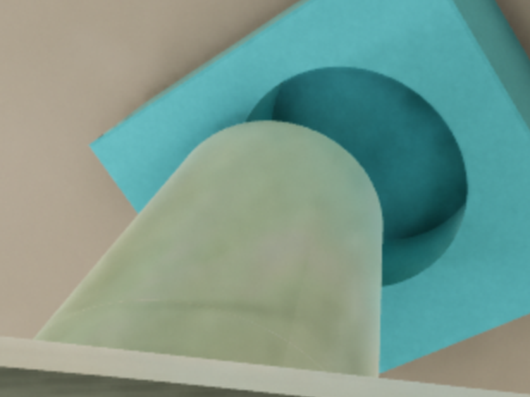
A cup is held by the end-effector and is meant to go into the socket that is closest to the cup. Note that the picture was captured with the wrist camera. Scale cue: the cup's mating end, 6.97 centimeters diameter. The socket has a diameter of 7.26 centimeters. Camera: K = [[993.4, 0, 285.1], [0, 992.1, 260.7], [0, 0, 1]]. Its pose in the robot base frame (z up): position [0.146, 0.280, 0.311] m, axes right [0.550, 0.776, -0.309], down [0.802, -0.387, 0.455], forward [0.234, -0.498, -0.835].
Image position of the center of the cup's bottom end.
x=276, y=218

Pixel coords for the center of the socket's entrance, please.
x=347, y=183

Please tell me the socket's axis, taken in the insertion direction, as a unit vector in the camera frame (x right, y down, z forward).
[0.31, -0.46, 0.84]

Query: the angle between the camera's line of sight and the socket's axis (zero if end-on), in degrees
28°

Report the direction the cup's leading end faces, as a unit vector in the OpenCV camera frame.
[0.17, -0.50, 0.85]

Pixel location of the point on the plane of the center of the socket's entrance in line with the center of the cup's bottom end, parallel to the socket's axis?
x=287, y=202

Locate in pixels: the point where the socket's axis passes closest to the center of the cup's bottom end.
x=337, y=198

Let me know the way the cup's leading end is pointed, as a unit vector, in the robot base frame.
[-0.11, -0.10, -0.99]

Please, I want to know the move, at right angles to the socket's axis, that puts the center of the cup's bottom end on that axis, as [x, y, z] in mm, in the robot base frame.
[3.4, 20.8, 0.0]

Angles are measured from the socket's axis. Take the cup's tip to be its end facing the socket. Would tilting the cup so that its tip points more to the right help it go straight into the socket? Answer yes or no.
yes

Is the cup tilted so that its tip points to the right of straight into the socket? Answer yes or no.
no

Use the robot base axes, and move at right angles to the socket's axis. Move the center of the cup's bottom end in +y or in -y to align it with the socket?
+y

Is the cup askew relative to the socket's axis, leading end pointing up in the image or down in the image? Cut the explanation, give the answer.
Up

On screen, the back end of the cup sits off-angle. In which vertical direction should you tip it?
Up

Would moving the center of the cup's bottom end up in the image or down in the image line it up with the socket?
Up
